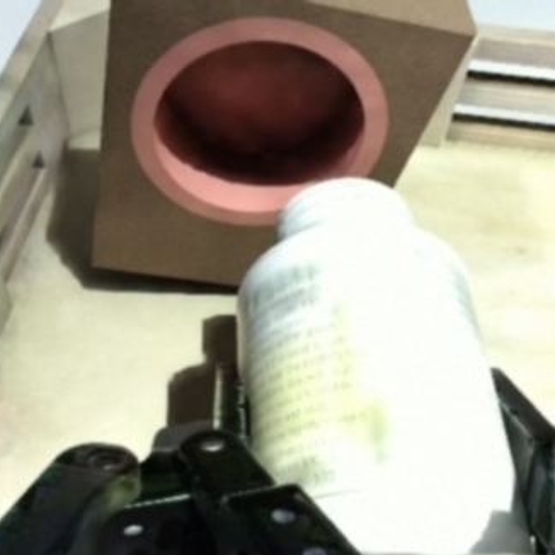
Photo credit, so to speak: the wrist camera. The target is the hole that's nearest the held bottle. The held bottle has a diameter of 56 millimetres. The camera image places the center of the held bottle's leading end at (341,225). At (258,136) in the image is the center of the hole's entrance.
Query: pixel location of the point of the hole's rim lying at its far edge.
(268,211)
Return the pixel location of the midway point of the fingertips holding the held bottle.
(352,397)
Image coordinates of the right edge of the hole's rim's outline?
(365,125)
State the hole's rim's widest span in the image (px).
212 px
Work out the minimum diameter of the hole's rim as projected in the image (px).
170 px
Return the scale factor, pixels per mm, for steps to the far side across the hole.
3.0
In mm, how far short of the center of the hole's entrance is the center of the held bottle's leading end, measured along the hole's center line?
22 mm
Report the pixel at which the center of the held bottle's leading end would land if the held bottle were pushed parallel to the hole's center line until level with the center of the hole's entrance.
(335,167)
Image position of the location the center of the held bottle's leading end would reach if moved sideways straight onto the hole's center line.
(260,195)
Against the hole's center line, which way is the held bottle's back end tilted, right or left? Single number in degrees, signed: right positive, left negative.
0.1
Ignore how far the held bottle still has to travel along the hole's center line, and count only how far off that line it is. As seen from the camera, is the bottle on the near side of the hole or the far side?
far
